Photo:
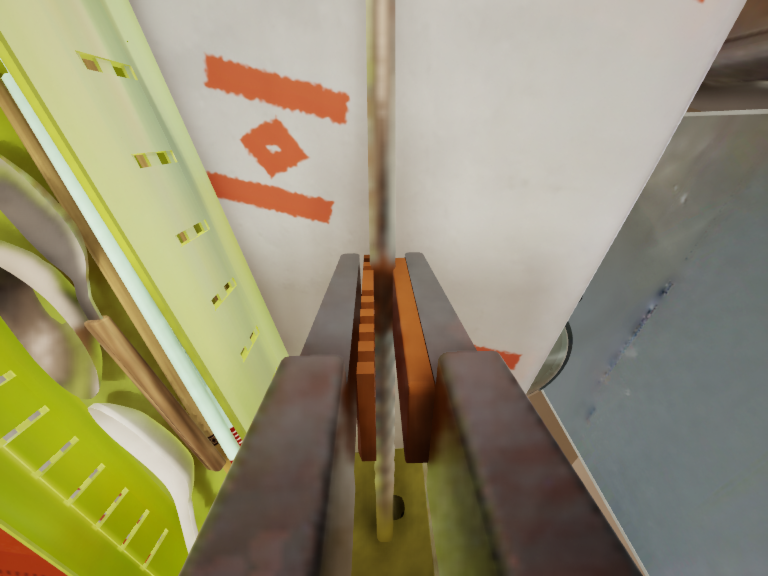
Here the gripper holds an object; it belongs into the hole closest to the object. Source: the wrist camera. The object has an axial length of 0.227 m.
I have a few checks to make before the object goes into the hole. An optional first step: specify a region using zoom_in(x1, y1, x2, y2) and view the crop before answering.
zoom_in(320, 446, 450, 576)
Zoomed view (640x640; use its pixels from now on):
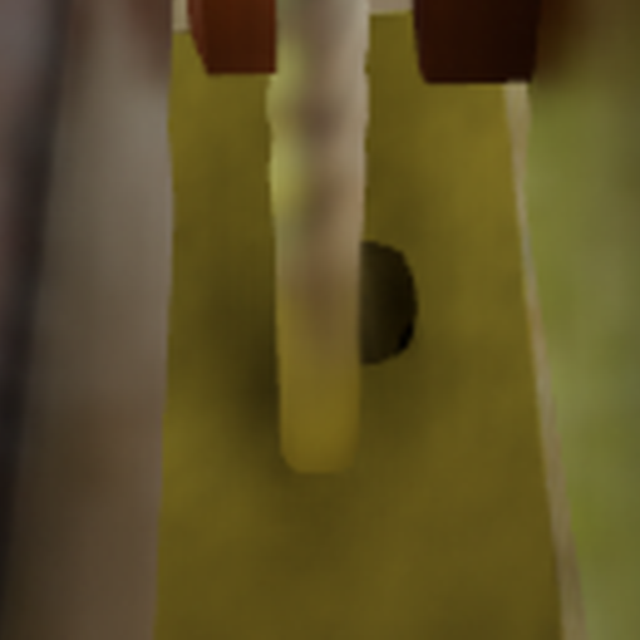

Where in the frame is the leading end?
(319, 434)

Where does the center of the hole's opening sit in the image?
(367, 302)

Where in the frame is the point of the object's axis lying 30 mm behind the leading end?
(318, 138)

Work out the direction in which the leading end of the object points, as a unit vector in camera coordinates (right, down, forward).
[0.00, 0.91, 0.42]

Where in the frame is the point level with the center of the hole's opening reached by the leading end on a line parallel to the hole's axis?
(329, 439)

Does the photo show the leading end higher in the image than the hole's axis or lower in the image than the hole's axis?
lower

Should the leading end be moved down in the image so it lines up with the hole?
no

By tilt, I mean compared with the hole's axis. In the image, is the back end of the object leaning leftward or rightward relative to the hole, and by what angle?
Rightward, 10°

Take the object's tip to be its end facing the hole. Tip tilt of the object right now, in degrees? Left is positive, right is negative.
+10°

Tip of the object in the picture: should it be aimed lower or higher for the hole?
higher

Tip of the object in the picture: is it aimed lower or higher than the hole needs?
lower
